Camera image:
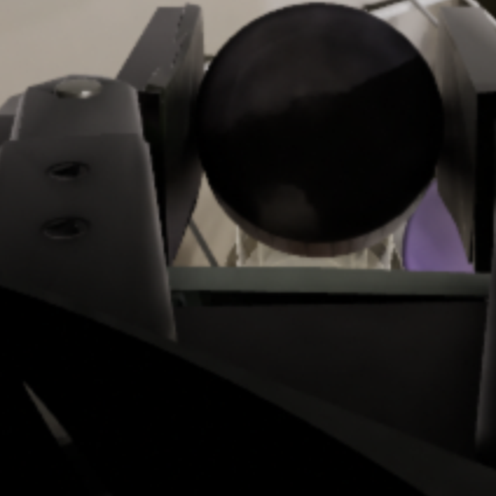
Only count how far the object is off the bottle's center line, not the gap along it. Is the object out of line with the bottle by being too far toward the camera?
Yes

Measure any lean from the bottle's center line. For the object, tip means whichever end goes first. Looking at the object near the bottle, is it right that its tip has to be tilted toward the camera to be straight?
Yes

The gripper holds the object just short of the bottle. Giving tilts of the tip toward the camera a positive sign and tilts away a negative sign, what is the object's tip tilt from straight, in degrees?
-31°

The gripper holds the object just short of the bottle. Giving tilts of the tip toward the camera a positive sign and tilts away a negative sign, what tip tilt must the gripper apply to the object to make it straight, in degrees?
+31°
